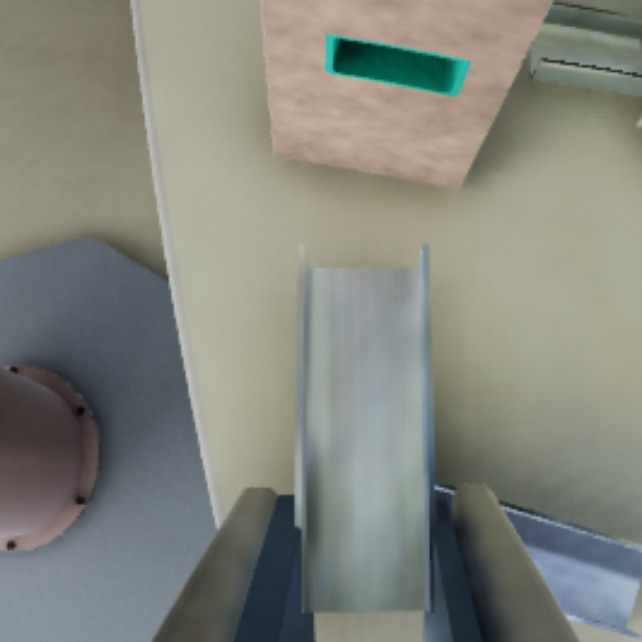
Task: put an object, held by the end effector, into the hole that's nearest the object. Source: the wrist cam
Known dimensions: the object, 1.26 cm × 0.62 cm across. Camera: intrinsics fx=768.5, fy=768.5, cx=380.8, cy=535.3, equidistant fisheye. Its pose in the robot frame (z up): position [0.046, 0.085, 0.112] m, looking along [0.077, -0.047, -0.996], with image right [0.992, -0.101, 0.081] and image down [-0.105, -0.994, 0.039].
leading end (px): (363, 257)
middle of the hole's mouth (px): (394, 66)
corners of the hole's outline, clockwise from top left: (334, 37), (462, 61), (450, 94), (332, 72)
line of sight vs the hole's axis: 57 degrees
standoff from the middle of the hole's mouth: 23.7 mm
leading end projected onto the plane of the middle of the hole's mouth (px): (401, 65)
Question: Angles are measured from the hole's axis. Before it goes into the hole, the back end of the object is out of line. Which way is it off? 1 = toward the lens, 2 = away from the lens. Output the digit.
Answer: 1
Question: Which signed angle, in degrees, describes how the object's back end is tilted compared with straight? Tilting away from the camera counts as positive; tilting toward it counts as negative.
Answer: -7°
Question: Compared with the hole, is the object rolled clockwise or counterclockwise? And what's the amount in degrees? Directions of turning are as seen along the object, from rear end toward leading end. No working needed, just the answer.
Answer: counterclockwise, 4 degrees
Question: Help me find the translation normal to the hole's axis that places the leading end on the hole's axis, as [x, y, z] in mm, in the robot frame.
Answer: [-0.6, 0.2, -0.3]
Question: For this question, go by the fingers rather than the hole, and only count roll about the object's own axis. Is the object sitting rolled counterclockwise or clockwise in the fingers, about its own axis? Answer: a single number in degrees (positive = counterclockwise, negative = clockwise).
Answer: -1
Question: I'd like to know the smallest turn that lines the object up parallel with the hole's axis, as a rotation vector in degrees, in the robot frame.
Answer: [7, -2, -10]
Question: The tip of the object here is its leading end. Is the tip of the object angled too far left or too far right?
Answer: Too far left
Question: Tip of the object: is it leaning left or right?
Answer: Left.
